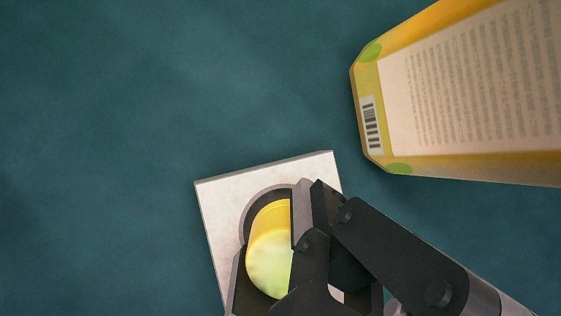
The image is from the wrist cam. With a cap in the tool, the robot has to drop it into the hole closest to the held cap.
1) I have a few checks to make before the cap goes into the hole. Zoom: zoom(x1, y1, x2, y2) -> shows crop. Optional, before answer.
zoom(250, 170, 390, 310)
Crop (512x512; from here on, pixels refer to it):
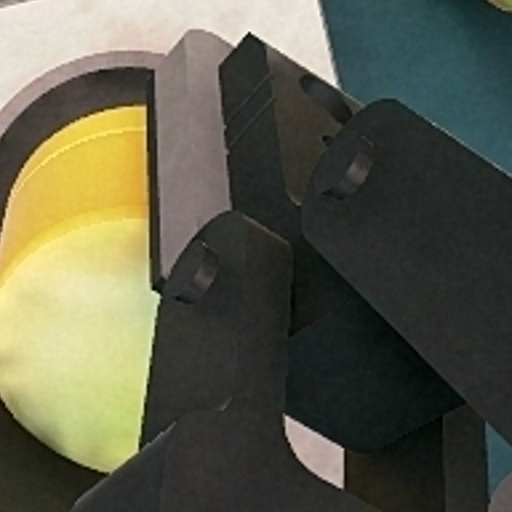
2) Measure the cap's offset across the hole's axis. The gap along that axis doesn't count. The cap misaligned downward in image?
No
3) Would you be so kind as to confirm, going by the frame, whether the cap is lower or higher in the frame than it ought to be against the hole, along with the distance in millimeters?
Higher, 0.6 mm
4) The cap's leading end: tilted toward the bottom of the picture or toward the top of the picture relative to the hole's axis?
up
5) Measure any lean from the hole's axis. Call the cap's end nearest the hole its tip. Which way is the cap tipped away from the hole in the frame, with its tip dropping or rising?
rising
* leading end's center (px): (154, 235)
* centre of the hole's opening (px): (126, 218)
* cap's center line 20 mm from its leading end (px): (140, 350)
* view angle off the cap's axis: 33°
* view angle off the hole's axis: 14°
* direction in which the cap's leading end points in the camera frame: [0.09, -0.41, 0.91]
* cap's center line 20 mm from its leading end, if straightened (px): (197, 269)
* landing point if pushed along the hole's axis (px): (125, 212)
